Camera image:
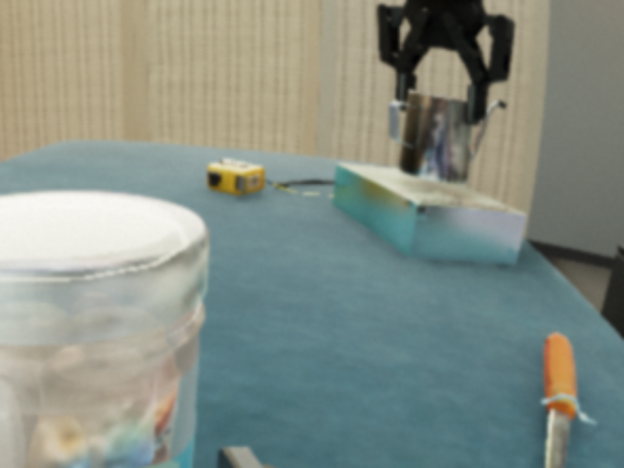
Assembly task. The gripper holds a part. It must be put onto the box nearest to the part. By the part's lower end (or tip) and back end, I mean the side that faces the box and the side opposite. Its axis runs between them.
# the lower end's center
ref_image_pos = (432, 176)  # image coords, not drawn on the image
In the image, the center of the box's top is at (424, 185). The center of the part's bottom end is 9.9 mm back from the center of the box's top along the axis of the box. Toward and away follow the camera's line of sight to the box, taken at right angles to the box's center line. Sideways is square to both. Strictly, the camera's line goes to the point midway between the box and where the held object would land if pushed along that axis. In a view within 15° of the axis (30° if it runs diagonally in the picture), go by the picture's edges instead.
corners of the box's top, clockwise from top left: (335, 163), (429, 171), (527, 215), (418, 203)
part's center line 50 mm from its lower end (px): (438, 125)
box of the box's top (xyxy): [335, 163, 527, 215]
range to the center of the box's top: 63.5 cm
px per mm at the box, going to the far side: 0.1
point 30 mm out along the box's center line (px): (428, 154)
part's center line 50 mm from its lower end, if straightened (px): (437, 125)
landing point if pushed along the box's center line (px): (431, 186)
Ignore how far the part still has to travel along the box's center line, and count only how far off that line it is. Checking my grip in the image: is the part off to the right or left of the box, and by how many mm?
Right, 6.7 mm
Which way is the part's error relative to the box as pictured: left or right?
Right
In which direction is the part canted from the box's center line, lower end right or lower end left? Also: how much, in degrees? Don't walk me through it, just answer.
left, 1°
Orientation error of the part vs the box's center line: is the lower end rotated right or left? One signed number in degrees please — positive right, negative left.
-1
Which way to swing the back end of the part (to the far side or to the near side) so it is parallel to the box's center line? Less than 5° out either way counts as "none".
none
